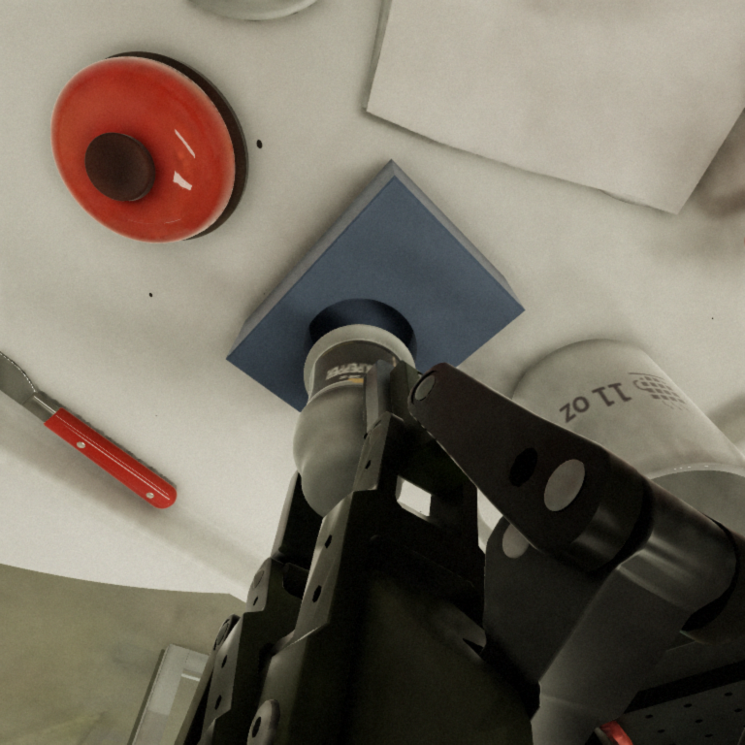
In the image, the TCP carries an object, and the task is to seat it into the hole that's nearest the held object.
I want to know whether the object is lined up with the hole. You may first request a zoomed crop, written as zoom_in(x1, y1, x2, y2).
zoom_in(190, 190, 520, 520)
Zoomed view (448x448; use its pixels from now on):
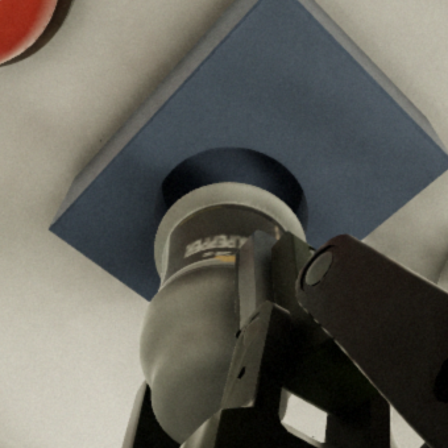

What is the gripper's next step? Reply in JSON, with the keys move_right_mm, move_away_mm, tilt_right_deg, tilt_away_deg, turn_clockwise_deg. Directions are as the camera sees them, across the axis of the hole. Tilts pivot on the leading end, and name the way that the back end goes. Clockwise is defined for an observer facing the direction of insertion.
{"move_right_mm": -0.4, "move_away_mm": -0.1, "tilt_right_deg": 1, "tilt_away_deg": 5, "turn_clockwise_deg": 0}

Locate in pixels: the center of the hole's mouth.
(231, 218)

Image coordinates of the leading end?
(230, 252)

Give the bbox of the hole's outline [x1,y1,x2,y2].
[153, 146, 308, 282]

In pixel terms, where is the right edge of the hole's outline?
(308, 222)

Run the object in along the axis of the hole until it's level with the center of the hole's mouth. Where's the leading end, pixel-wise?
(232, 219)

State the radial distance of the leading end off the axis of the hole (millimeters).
0.4 mm
